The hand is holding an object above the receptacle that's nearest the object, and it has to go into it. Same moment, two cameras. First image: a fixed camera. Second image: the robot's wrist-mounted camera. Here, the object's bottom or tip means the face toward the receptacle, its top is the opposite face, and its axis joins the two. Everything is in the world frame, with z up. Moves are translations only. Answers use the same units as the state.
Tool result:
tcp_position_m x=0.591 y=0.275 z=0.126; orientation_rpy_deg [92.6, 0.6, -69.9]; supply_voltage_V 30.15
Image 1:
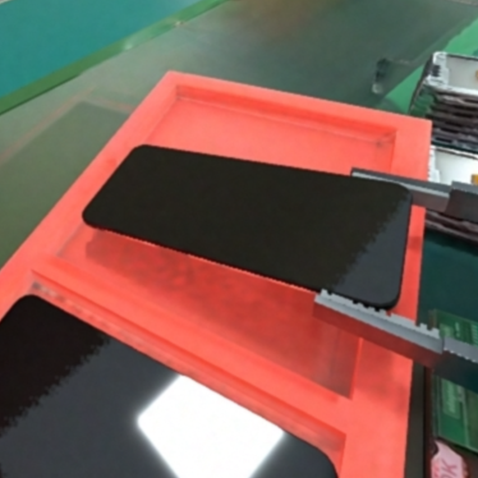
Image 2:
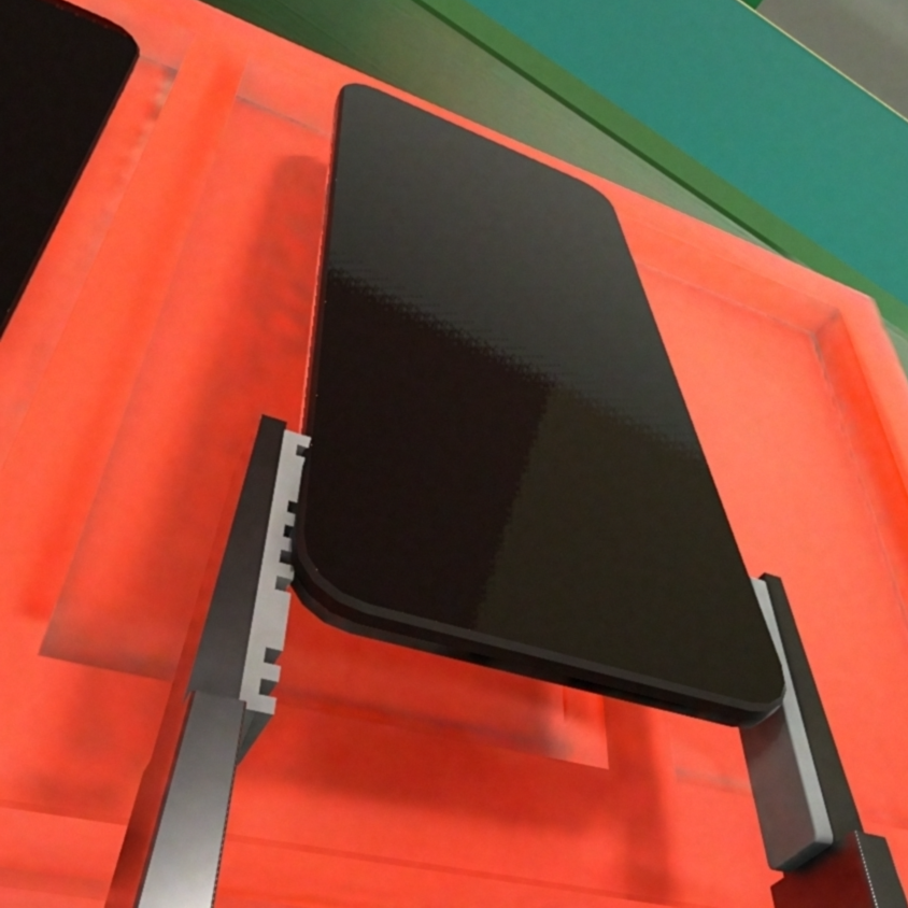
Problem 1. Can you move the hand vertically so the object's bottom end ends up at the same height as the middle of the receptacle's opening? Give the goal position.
x=0.591 y=0.275 z=0.106
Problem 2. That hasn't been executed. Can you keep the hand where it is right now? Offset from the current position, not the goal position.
x=0.000 y=0.000 z=0.000
